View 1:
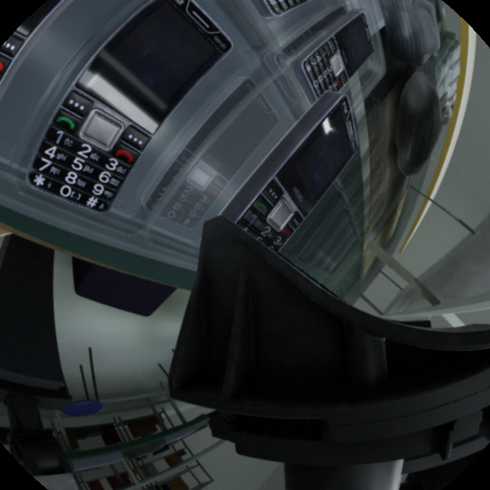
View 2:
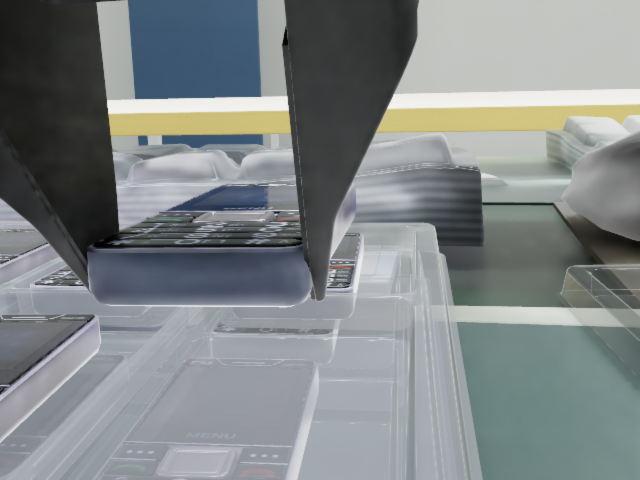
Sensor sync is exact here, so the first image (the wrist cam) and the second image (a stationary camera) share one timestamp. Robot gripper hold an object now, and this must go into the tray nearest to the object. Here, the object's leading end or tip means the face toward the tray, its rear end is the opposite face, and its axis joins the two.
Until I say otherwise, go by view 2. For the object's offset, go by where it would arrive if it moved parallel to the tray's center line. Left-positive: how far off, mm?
4.8 mm

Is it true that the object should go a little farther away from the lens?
No

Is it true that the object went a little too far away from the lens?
Yes
